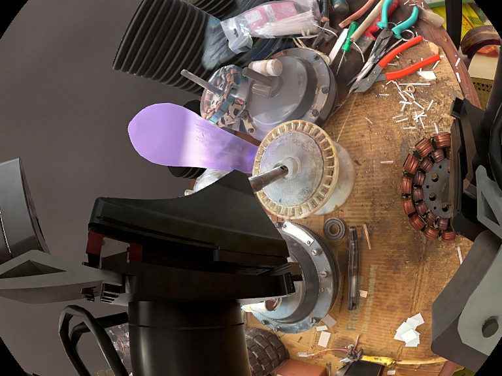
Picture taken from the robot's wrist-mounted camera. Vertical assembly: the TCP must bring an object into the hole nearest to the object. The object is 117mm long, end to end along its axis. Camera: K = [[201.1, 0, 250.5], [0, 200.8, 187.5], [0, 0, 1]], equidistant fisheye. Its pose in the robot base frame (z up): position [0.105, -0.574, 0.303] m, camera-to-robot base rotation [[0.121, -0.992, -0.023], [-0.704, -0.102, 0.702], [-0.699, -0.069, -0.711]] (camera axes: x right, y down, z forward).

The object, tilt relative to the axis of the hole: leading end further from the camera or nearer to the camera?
Further
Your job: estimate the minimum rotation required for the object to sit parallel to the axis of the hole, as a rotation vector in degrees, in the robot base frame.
[-14, 17, 0]
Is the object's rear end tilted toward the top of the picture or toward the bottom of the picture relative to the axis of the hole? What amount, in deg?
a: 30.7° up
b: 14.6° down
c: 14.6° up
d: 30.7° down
b
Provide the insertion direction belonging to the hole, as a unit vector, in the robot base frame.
[0.00, 0.00, -1.00]
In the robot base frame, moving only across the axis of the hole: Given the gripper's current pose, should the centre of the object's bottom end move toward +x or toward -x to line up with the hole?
+x
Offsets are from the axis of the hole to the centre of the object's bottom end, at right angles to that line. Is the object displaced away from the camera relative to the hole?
Yes
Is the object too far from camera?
Yes
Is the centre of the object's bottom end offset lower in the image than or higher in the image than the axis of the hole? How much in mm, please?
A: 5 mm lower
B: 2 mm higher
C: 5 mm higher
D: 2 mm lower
A
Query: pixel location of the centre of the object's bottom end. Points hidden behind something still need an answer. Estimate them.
(283, 170)
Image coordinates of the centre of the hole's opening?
(288, 168)
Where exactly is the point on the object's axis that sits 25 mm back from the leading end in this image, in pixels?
(275, 174)
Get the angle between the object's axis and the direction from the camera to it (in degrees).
24.4
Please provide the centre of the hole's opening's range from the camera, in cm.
25.2 cm
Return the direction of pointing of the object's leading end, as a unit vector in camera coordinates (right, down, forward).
[0.51, -0.25, 0.82]
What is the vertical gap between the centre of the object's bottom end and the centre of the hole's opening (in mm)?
4
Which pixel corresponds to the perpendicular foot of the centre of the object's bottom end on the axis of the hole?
(287, 167)
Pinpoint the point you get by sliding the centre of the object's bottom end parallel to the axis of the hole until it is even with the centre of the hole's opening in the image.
(285, 170)
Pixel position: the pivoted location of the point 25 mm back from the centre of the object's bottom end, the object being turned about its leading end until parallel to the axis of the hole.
(270, 167)
